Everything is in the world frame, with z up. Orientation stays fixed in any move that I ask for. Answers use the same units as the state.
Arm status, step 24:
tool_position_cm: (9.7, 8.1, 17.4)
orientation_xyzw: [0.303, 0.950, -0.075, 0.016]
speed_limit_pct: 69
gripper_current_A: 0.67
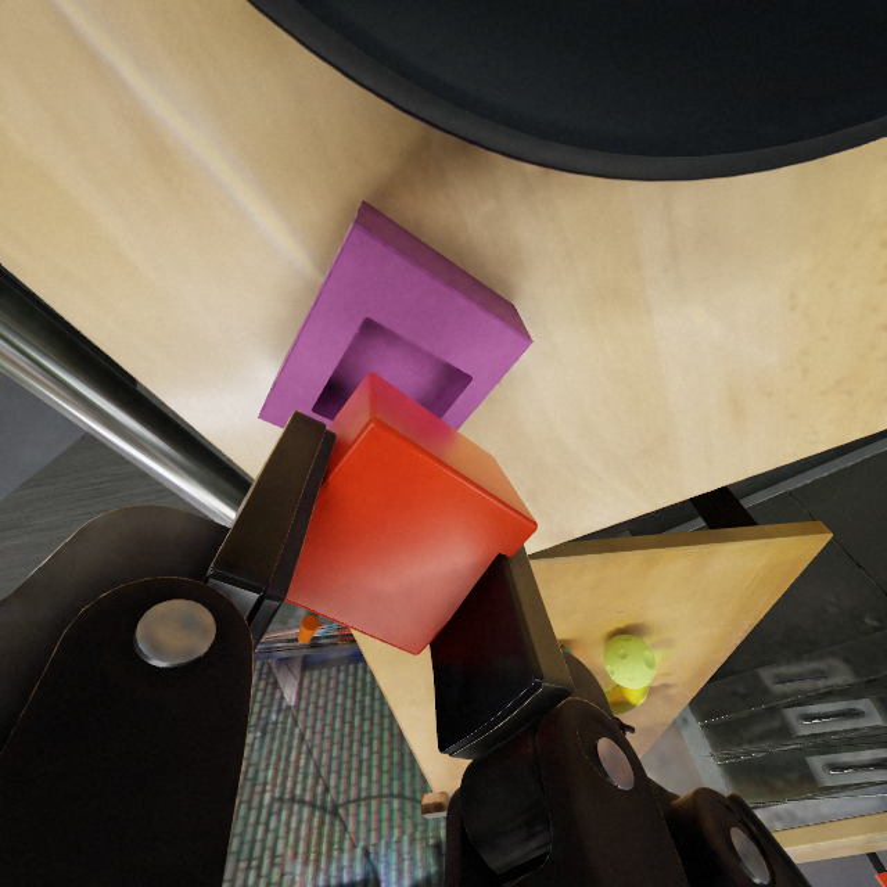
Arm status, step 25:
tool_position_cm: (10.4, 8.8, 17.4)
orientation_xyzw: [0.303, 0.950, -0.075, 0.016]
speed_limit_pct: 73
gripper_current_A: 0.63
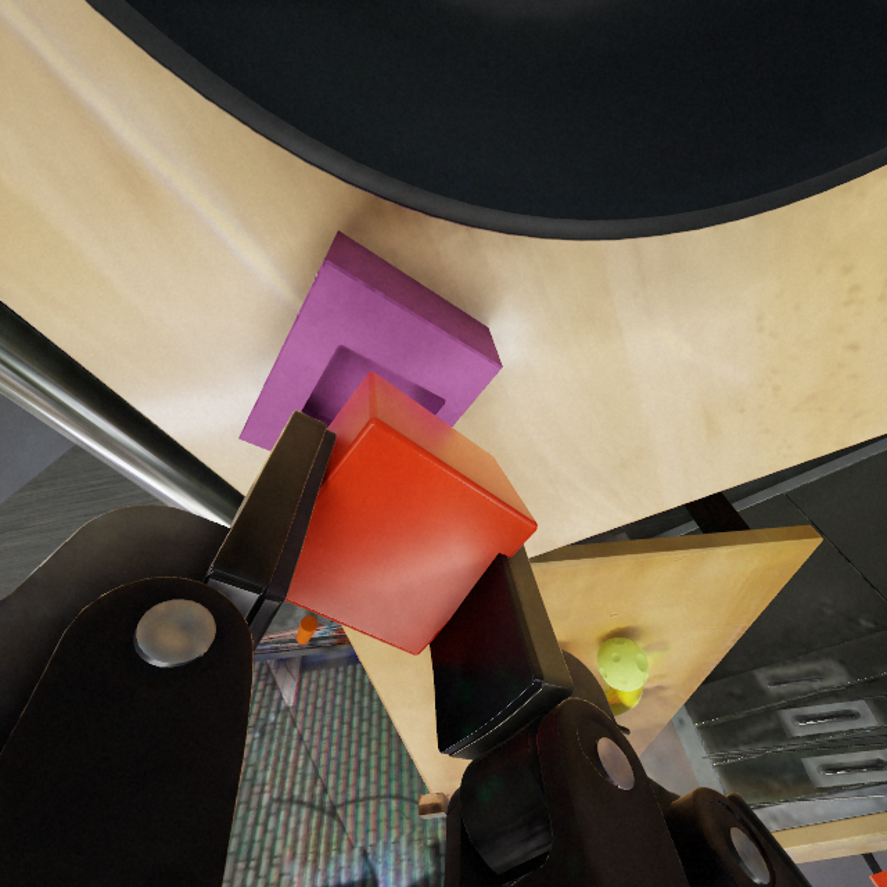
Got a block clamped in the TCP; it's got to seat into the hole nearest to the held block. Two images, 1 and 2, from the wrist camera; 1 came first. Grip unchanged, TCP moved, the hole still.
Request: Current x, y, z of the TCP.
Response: (10.4, 8.8, 17.4)

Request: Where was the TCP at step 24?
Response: (9.7, 8.1, 17.4)

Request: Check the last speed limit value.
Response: 73%
